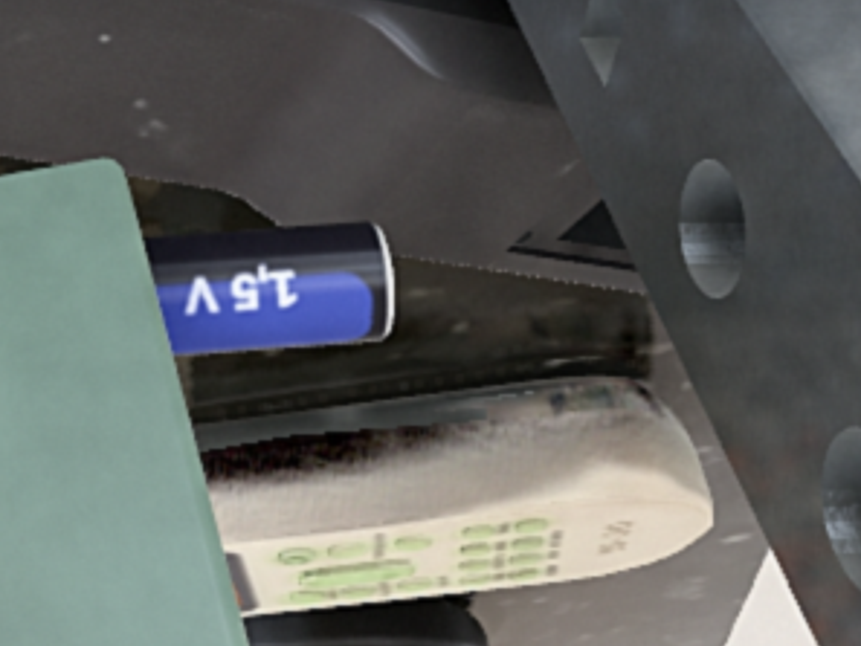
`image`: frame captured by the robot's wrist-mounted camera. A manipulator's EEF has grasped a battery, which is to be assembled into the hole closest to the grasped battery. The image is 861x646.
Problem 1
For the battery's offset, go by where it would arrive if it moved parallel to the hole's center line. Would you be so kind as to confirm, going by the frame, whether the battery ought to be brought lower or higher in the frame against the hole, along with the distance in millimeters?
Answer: Higher, 3.6 mm
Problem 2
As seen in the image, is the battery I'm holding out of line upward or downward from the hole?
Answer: downward
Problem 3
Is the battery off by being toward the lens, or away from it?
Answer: Toward the lens, 1.6 mm.
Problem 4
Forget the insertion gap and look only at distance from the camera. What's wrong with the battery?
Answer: Too close to the camera.
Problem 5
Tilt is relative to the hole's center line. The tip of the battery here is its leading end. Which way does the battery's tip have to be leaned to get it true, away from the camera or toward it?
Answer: Away
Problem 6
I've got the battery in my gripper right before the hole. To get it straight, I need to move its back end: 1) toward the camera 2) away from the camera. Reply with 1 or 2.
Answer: 1
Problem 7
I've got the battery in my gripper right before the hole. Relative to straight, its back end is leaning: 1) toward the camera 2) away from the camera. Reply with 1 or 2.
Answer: 2
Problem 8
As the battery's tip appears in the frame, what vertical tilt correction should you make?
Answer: Tip tilted down
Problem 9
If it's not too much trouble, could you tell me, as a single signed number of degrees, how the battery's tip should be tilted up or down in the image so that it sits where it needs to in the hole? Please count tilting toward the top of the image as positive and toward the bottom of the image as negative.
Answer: -2°
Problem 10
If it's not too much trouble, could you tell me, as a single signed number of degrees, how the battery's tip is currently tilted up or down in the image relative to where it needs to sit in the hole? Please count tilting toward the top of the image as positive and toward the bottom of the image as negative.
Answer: +2°
